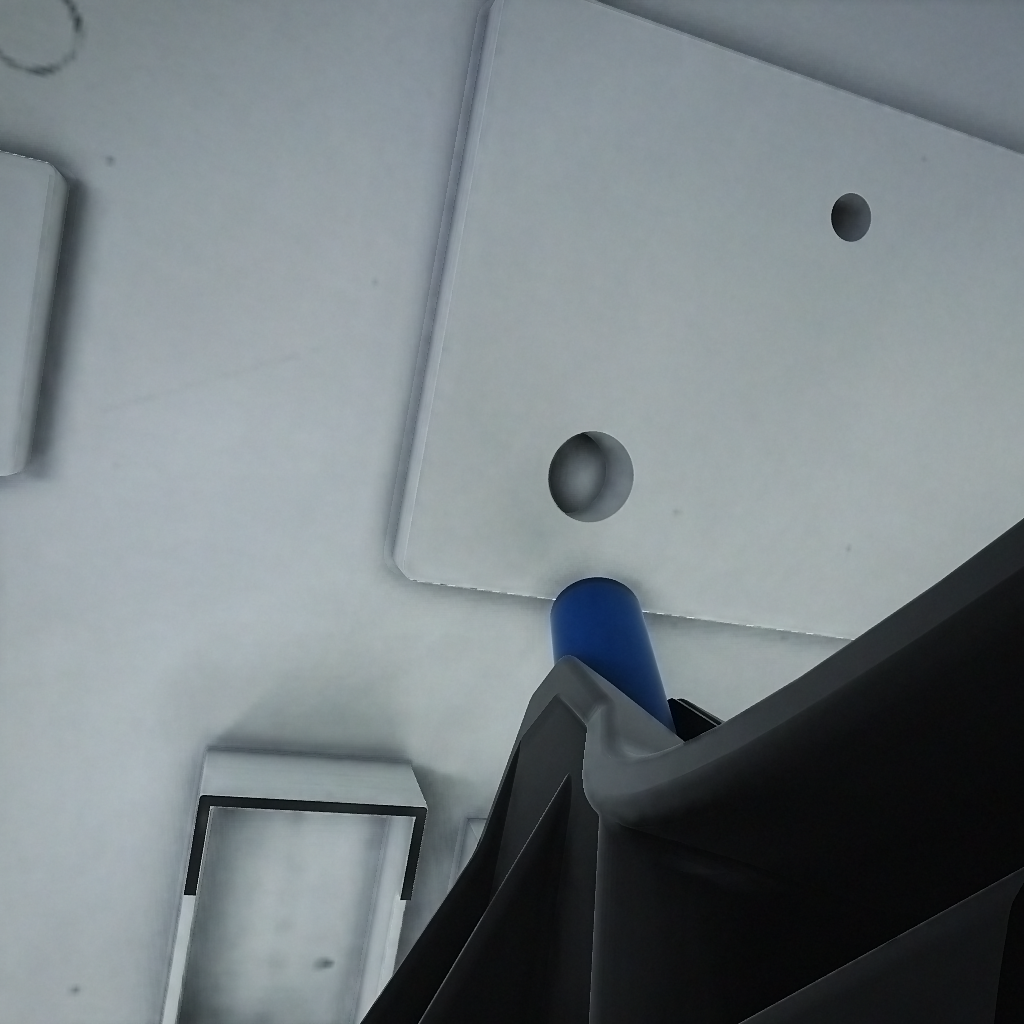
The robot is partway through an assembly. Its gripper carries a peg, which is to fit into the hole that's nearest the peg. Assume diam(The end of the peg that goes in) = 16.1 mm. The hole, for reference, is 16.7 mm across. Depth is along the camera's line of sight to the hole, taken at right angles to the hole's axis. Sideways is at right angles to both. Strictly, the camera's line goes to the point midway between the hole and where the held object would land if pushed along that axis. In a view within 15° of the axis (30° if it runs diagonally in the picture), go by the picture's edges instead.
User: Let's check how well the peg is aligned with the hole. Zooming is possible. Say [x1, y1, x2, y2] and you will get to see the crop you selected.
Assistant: [370, 350, 830, 810]
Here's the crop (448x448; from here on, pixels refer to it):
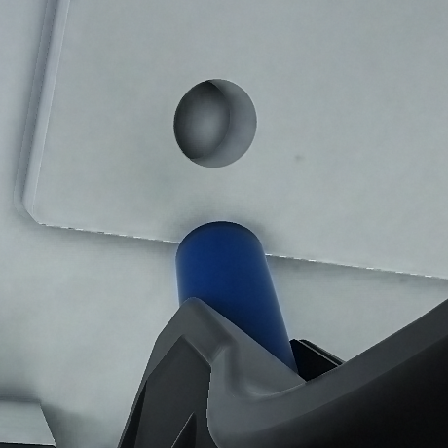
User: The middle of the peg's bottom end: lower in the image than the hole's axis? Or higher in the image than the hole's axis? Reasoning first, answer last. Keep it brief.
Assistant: Leading end at (219, 259), hole at (216, 123)
Gap along the axis ≈ 12.3 mm
Pushed straight in, it lands at (196, 244)
Its miss has a component of 119.0 px down in the image
Scale that way ≈ 5.2 px/mm
Offset = 119.0 / 5.2 = 22.9 mm
=> Lower
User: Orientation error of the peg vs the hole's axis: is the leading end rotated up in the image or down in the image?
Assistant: Up
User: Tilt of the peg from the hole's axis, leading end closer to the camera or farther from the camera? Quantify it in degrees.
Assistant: Farther, 8 deg
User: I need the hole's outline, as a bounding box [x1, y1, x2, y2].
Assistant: [174, 79, 256, 167]
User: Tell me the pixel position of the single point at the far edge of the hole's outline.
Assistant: (253, 140)
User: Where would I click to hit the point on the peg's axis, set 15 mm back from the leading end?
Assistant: (228, 306)
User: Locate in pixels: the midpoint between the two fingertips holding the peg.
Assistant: (229, 337)
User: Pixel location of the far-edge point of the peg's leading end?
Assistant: (258, 277)
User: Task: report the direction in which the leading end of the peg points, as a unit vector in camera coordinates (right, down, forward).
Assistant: [0.00, -0.40, 0.92]
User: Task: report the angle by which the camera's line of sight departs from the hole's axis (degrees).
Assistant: 22 deg
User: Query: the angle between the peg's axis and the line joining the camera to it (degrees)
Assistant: 31 deg
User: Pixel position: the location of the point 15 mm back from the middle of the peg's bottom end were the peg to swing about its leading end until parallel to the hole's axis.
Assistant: (253, 281)
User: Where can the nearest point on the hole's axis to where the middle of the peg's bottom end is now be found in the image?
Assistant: (241, 129)
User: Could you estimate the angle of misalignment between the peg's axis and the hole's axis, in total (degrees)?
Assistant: 23 deg
